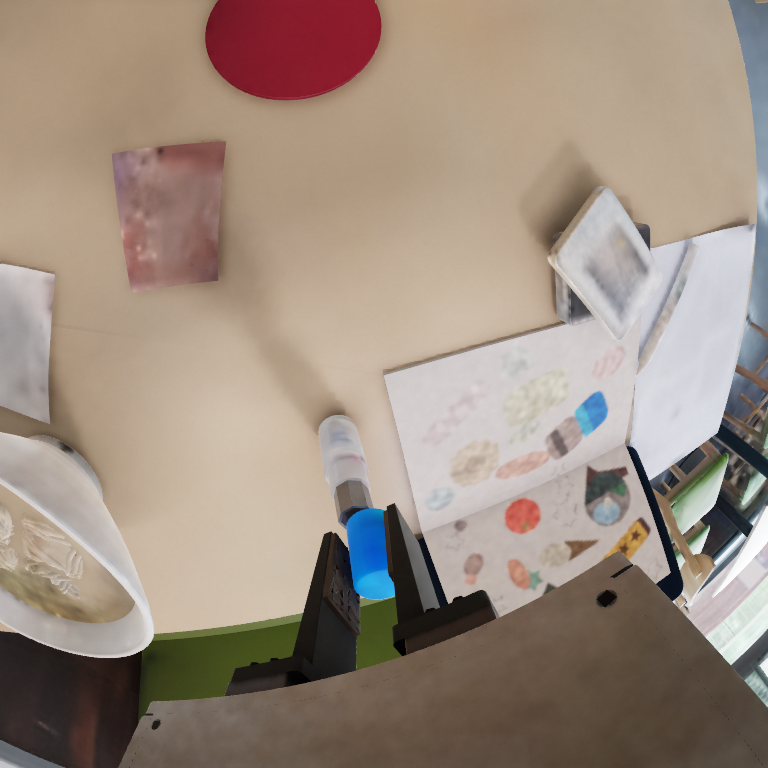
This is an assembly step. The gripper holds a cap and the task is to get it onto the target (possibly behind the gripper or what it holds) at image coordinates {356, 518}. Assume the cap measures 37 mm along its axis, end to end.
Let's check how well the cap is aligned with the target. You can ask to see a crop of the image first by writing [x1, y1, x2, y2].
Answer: [290, 480, 430, 620]
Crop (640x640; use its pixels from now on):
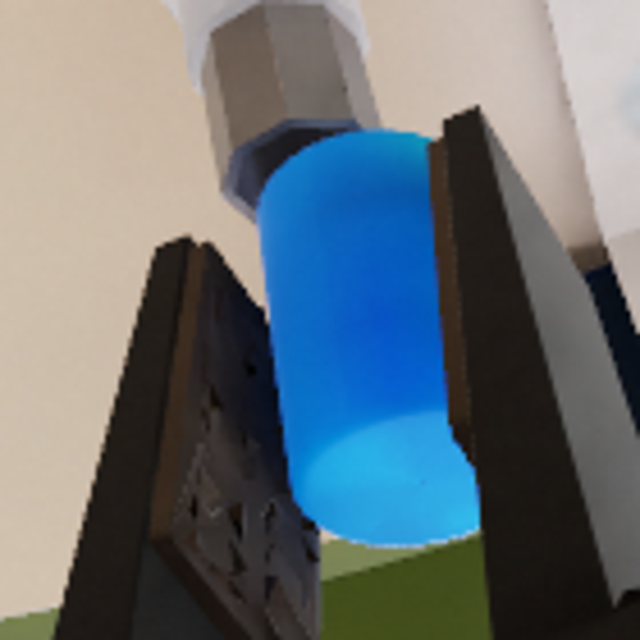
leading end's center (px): [368, 207]
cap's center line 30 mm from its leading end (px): [410, 424]
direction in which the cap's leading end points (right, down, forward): [-0.16, -0.41, 0.90]
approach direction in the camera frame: [-0.22, -0.45, 0.87]
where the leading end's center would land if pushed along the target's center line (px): [359, 175]
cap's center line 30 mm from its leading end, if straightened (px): [429, 429]
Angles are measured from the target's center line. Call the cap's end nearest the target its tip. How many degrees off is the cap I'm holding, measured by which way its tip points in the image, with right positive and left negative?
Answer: 3°
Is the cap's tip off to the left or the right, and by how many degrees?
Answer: The right, 3°
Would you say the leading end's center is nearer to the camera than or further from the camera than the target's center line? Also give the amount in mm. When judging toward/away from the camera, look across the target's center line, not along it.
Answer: further, 1.9 mm
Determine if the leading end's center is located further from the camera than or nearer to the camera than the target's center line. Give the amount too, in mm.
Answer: further, 1.9 mm
